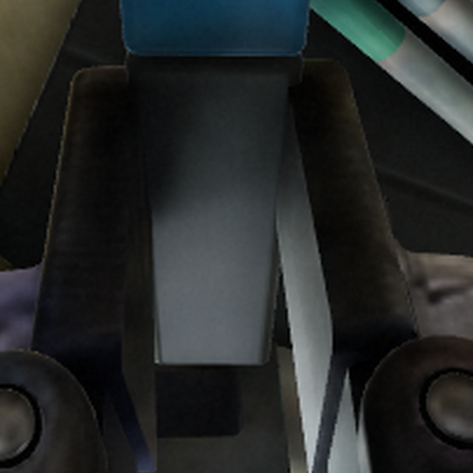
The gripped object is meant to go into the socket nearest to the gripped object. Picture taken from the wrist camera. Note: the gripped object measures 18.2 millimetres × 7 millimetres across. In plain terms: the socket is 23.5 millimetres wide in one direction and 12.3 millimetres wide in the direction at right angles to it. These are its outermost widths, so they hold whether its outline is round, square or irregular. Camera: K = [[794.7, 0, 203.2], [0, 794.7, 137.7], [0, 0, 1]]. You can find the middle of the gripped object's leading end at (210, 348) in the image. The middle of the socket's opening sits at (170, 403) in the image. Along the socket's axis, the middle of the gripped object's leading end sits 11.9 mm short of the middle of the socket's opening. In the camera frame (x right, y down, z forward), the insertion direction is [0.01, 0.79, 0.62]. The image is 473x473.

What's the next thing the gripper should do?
Tilt the gripped object's tail end 7 degrees away from the viewer, pivoting on its leading end. Shift the gripped object 0.007 m to the left. Then guide it straight in.
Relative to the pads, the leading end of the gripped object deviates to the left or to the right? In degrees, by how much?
left, 1 degree
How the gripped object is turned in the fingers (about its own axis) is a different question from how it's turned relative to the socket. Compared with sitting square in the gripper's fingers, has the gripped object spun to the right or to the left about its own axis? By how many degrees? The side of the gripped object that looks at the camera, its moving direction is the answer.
left, 2 degrees
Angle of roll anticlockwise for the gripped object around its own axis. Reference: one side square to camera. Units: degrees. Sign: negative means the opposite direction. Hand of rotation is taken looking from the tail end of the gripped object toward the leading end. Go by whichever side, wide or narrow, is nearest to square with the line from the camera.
0
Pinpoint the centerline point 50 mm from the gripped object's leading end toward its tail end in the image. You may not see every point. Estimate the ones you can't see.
(213, 115)
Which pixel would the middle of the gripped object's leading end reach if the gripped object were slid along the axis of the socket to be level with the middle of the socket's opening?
(210, 392)
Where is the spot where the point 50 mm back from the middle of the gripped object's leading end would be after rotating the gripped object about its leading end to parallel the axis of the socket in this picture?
(209, 82)
